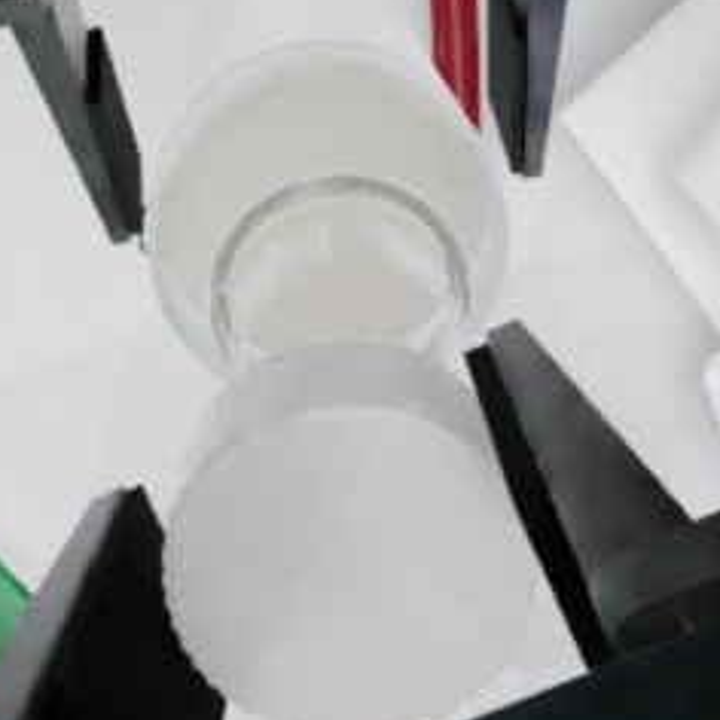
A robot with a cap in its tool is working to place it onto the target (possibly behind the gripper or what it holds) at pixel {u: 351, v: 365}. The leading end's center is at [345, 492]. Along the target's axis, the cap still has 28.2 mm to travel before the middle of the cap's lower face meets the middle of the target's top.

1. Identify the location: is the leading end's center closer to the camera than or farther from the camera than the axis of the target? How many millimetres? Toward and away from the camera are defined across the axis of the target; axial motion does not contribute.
1.4 mm farther

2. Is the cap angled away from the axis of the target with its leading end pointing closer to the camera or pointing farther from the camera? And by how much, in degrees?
7° farther

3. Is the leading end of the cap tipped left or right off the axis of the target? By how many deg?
2° right

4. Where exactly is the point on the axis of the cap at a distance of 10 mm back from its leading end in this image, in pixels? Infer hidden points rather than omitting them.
[348, 534]

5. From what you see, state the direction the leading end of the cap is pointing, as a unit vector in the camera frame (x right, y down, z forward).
[0.00, -0.16, 0.99]

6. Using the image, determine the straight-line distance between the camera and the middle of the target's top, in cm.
17.3 cm

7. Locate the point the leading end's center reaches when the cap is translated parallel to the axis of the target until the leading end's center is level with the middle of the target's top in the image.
[329, 378]

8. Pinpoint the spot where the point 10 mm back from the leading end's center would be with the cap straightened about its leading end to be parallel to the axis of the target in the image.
[353, 544]
